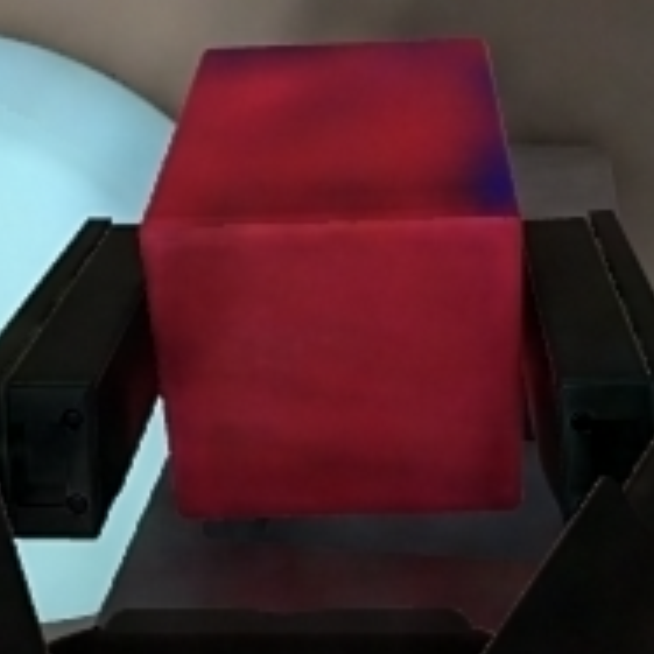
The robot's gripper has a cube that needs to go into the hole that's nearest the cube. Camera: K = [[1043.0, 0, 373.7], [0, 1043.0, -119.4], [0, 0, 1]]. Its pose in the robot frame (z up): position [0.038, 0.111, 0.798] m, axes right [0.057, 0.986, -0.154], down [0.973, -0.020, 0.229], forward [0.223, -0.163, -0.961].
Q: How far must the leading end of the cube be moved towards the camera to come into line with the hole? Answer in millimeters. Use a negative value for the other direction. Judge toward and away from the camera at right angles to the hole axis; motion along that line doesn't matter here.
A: +0.8

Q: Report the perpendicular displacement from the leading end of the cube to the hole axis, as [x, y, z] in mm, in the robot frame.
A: [0.0, 7.8, -0.7]

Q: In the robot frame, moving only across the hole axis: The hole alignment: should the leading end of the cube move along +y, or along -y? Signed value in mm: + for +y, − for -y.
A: +7.8

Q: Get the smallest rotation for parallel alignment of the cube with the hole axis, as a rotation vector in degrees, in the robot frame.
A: [0, -5, 1]

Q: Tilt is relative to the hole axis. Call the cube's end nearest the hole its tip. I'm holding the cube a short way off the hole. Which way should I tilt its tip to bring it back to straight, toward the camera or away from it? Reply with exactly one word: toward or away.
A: toward

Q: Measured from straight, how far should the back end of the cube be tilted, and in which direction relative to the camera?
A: 5°, away from the camera

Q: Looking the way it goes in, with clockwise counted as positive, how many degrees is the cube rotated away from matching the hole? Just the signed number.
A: -7

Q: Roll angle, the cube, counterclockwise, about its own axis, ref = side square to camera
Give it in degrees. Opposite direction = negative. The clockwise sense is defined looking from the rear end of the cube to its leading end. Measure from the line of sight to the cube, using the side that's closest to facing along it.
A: -4
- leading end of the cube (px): (354, 383)
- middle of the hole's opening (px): (403, 411)
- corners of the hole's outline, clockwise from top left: (284, 302), (561, 313), (574, 565), (198, 537)
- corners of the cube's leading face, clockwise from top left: (227, 284), (489, 275), (524, 517), (175, 526)
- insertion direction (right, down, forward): [0.06, 0.97, 0.22]
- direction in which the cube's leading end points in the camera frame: [0.05, 0.95, 0.31]
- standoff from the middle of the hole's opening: 5.2 mm
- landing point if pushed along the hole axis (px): (356, 411)
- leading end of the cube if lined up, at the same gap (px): (402, 383)
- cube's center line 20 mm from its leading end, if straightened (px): (346, 275)
